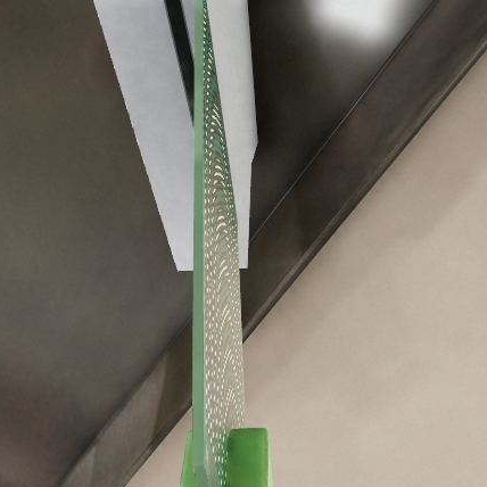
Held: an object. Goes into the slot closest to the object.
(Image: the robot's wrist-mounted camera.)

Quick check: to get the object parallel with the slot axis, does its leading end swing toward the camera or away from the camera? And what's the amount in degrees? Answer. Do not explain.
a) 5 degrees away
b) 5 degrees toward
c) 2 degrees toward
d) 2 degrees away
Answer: b
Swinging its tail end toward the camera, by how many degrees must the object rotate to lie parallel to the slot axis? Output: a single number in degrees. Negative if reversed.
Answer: -5
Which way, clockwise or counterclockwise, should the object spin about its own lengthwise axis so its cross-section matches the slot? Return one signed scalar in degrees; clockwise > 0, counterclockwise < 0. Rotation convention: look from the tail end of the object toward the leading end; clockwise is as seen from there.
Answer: -2
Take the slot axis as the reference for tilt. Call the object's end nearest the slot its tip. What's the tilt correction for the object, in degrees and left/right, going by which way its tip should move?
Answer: 3° right
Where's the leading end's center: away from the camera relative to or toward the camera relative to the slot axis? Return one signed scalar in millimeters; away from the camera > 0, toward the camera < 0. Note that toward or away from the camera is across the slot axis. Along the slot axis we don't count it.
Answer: -0.6
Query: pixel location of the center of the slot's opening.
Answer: x=194, y=96
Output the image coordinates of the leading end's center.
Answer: x=219, y=110
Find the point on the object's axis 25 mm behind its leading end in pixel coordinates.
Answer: x=220, y=178
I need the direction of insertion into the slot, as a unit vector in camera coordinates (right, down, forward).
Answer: [0.08, -0.81, 0.58]
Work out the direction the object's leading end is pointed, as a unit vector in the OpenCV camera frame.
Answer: [0.02, -0.76, 0.64]
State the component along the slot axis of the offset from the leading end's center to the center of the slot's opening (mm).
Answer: 5.0
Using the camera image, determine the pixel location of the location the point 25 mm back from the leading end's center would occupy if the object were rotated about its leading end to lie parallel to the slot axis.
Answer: x=213, y=184
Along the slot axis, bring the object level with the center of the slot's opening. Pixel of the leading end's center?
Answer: x=219, y=97
